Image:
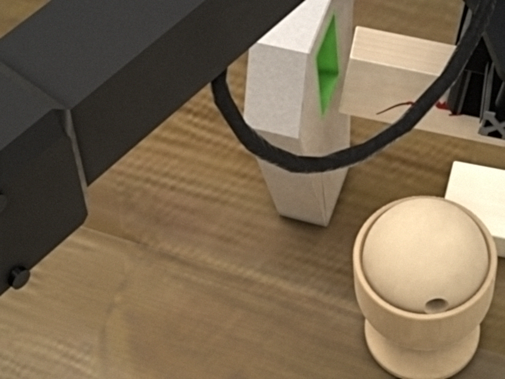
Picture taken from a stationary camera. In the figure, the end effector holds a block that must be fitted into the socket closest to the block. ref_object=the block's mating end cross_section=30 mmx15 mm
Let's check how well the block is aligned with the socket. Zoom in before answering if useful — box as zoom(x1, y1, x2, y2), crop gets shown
zoom(270, 0, 450, 180)
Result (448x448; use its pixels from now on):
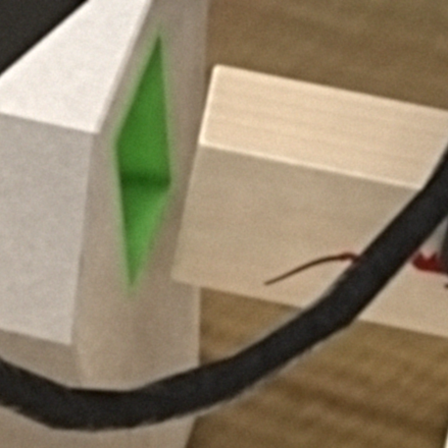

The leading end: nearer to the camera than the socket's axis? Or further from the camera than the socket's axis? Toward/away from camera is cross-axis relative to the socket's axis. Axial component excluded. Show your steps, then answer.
Leading end at (191, 174), socket at (144, 164)
Gap along the axis ≈ 5.7 mm
Pushed straight in, it lands at (152, 165)
Its miss has a component of 8.1 px further from the camera
Scale that way ≈ 1.57 px/mm
Offset = 8.1 / 1.57 = 5.2 mm
Answer: further

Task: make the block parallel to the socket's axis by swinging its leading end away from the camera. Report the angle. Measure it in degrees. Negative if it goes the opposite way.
+12

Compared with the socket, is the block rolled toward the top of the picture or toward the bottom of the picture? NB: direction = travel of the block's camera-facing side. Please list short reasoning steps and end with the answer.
Across its leading end, its midline runs from (183, 214) to (200, 135)
Matched to the socket, that would run from (182, 218) to (200, 131)
So it's rolled about 7° toward the top of the picture
Answer: up

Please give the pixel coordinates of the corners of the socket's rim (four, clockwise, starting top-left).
(159, 32), (171, 183), (130, 290), (115, 143)

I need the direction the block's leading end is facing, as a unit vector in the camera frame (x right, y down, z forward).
[-0.98, -0.20, 0.05]

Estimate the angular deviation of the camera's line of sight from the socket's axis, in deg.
77 deg

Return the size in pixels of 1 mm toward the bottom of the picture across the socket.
7.3

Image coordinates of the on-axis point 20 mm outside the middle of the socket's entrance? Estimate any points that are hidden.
(283, 195)
